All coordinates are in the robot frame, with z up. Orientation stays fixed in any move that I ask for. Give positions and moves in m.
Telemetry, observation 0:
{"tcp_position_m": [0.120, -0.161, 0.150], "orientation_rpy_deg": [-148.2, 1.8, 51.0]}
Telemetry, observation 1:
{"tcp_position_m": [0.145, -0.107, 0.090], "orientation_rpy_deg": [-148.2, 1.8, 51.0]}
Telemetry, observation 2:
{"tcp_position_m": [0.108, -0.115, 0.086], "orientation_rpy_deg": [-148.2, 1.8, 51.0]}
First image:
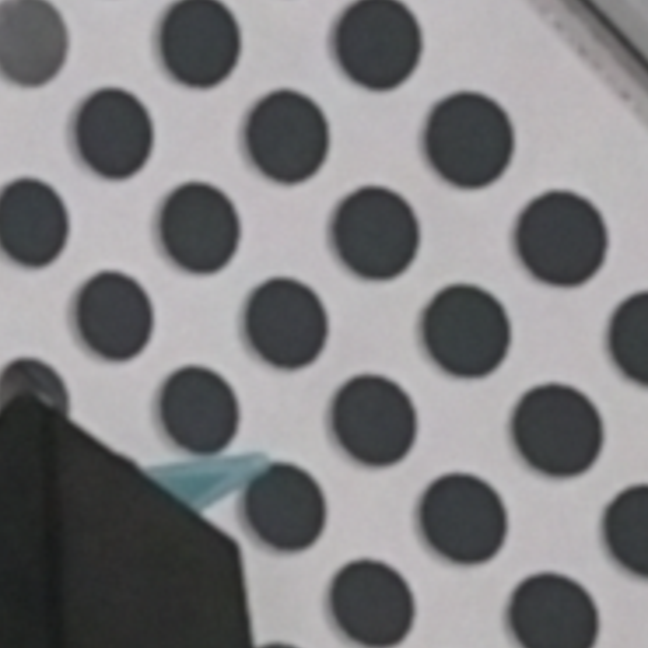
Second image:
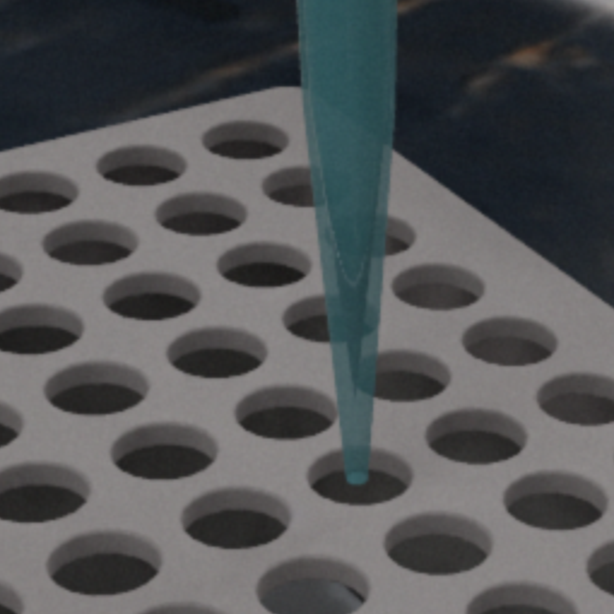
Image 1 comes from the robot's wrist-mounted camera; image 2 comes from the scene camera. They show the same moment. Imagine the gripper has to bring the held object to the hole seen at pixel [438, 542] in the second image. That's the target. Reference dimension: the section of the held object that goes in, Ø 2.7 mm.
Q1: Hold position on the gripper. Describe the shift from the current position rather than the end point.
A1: [0.000, 0.000, 0.000]
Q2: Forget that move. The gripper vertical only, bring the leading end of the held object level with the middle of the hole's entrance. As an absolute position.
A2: [0.108, -0.115, 0.083]
